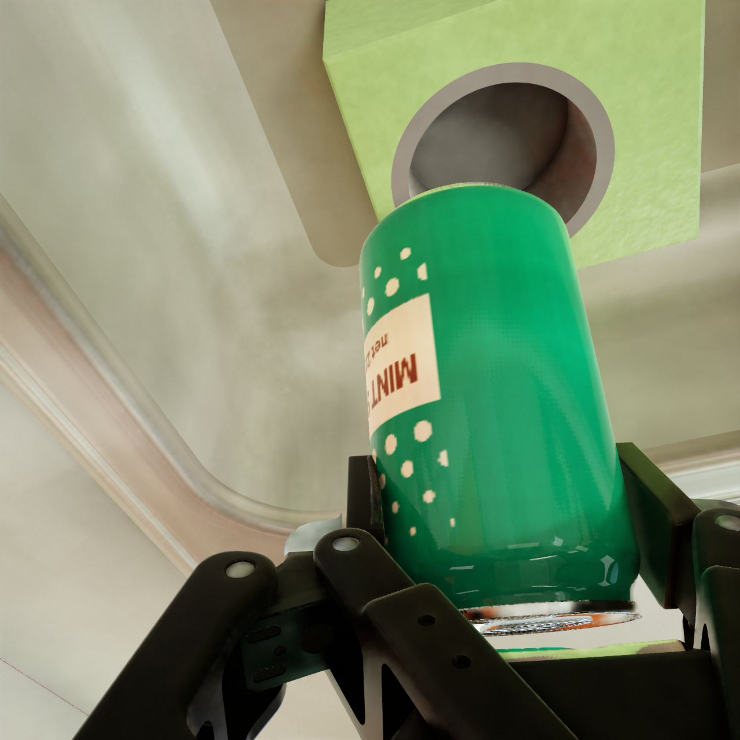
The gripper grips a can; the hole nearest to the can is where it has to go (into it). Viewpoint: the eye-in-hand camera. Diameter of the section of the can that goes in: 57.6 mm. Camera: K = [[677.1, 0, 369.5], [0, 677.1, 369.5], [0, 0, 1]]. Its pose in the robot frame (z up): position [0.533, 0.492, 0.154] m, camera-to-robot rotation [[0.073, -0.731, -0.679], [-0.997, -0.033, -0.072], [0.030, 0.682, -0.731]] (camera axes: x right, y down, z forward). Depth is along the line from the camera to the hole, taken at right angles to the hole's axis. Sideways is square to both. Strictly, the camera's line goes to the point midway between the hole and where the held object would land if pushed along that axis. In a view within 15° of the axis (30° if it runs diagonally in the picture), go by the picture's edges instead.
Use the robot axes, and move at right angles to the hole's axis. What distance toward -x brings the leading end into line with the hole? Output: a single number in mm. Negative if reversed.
+2.0

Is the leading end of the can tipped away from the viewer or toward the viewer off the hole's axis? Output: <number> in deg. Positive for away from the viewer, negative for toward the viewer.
-21

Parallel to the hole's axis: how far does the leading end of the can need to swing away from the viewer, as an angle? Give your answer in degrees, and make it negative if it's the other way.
+21

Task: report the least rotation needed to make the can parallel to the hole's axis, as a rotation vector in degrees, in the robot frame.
[-4, 22, 0]

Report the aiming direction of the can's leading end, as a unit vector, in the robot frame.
[0.37, 0.06, -0.93]

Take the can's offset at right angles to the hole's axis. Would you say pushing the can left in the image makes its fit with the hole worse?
Yes

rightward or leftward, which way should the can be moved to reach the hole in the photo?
rightward

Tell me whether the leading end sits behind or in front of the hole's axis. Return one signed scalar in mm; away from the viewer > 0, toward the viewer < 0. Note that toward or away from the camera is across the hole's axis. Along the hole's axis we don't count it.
-10.4
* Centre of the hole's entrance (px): (501, 177)
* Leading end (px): (459, 238)
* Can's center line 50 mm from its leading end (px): (483, 402)
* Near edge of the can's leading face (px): (435, 185)
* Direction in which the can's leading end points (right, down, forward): [-0.06, -0.90, 0.42]
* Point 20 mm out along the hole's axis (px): (512, 207)
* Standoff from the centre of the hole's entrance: 42.5 mm
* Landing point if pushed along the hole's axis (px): (442, 168)
